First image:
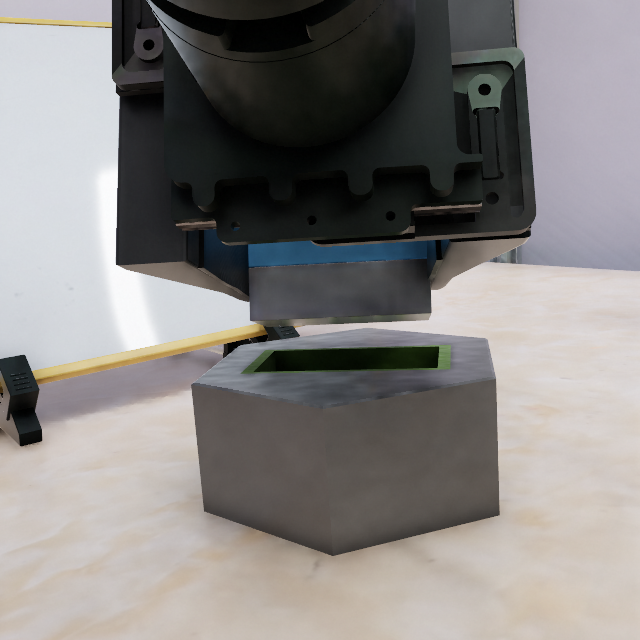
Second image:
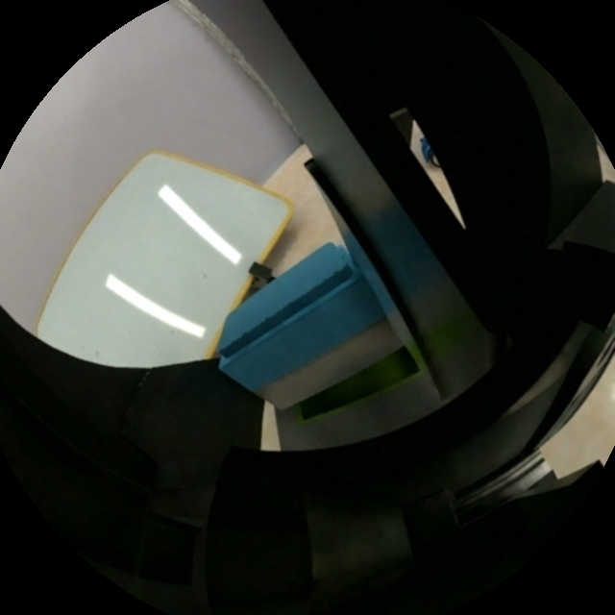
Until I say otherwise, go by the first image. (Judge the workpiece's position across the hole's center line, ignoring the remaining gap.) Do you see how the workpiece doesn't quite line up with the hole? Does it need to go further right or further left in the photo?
It needs to go further right.

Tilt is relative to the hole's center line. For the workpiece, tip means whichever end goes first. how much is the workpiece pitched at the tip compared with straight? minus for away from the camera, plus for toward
+15°

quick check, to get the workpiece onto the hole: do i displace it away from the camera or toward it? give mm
toward the camera, 4.6 mm
